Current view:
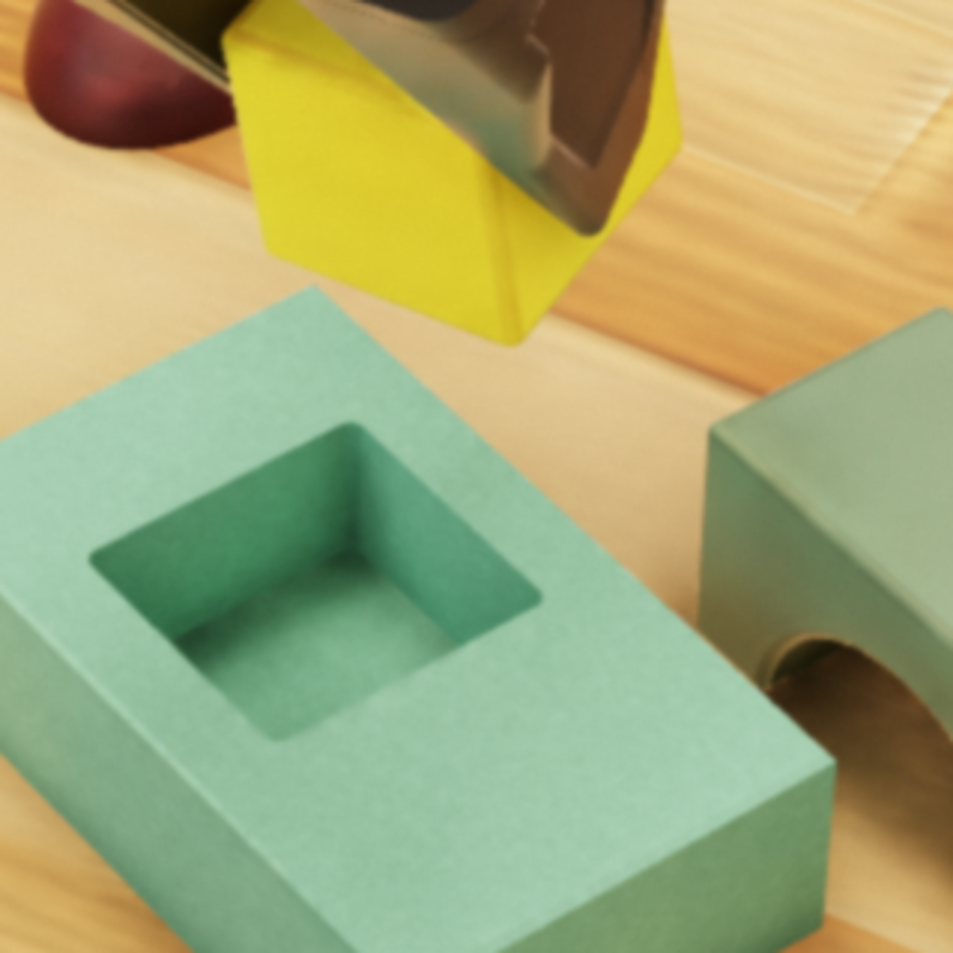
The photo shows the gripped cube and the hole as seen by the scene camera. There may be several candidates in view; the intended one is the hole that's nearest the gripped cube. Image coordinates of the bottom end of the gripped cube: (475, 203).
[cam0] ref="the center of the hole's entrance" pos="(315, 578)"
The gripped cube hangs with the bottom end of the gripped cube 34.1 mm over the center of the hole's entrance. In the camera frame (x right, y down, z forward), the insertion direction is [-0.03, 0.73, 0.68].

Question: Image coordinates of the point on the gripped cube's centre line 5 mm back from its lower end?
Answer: (469, 165)
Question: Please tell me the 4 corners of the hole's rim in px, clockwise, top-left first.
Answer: (82, 556), (353, 417), (549, 599), (274, 746)
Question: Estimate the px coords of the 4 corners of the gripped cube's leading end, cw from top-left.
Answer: (434, 54), (690, 148), (518, 358), (259, 258)
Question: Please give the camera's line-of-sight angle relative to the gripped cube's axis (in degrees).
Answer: 45.3 deg
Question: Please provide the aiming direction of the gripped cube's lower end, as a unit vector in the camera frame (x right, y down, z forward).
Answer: [0.11, 0.68, 0.72]
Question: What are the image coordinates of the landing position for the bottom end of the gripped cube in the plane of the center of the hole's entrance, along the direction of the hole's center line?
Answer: (468, 467)
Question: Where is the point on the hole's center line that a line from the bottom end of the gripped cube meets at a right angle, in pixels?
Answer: (316, 312)
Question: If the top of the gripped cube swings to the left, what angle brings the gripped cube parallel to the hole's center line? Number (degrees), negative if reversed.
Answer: -7.9
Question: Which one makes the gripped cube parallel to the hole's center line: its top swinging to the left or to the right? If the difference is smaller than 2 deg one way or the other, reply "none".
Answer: right
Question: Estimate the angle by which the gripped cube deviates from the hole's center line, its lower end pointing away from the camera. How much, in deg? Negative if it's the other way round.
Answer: +3.4
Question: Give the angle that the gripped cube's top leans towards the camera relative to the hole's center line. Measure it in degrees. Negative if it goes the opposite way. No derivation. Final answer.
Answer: +3.4
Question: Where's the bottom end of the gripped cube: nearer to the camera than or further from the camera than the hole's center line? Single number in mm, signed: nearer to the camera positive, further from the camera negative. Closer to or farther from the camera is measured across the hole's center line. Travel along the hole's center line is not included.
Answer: -15.3
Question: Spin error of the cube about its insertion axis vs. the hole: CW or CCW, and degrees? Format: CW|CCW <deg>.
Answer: CCW 19.5
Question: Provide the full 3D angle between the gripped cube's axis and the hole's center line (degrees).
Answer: 8.6 deg
